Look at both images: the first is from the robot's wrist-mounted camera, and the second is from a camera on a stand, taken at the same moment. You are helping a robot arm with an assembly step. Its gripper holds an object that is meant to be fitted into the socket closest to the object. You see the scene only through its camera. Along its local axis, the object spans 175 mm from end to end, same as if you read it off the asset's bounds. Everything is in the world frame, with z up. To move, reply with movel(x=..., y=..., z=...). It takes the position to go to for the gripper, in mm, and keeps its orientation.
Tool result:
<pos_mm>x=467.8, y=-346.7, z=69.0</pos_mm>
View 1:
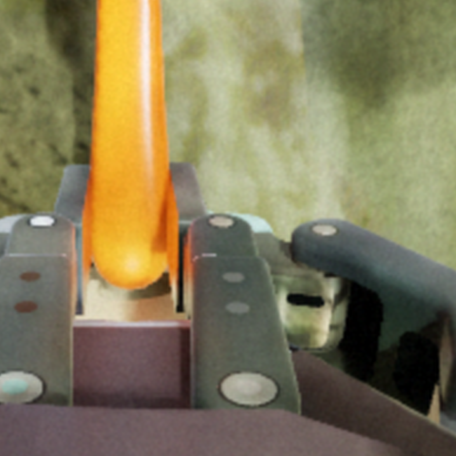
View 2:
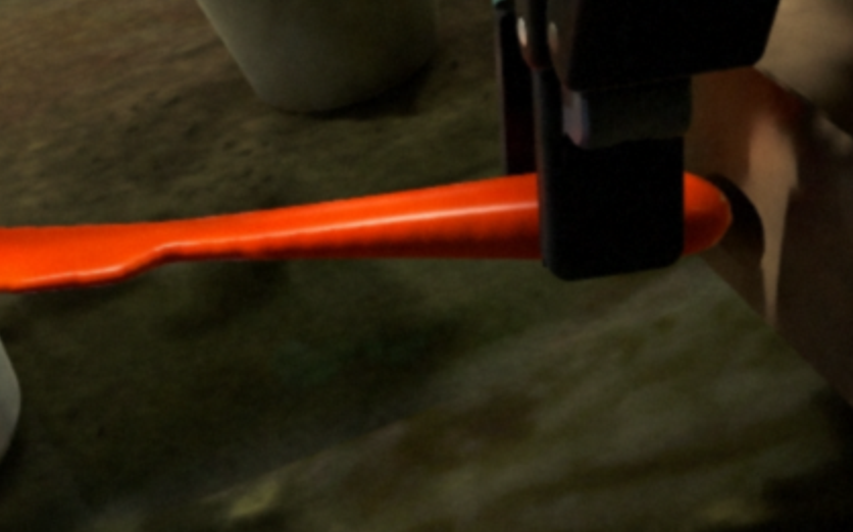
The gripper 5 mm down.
movel(x=467.8, y=-346.7, z=64.0)
